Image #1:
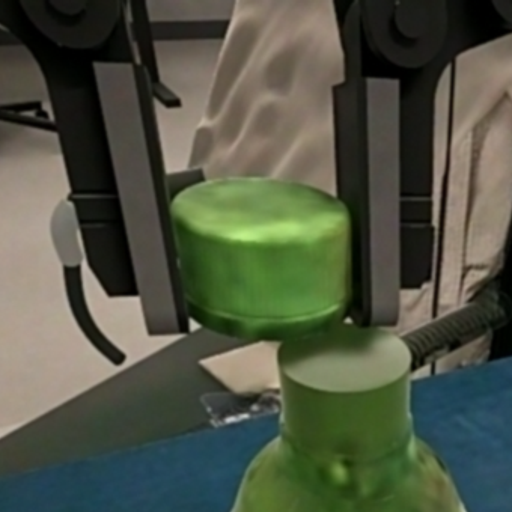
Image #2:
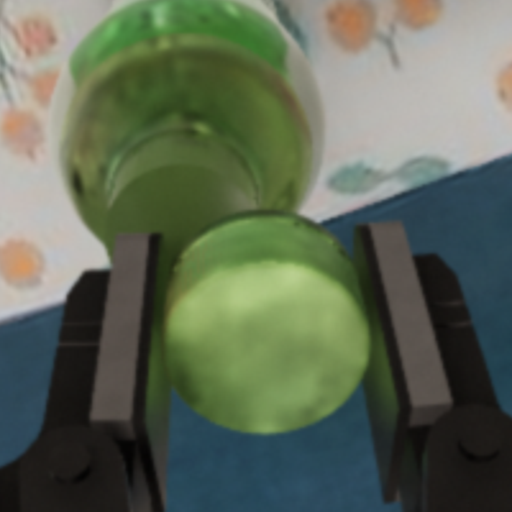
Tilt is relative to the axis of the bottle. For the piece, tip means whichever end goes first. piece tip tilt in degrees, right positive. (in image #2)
2
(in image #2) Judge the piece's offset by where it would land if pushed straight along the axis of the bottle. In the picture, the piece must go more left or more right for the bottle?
More left
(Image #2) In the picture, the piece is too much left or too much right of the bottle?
Too much right
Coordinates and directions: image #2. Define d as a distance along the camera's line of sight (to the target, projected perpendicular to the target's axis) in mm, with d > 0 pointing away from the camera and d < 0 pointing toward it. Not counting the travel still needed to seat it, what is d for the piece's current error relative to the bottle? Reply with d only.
7.4
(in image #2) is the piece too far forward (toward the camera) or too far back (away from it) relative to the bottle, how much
too far back, 7.4 mm
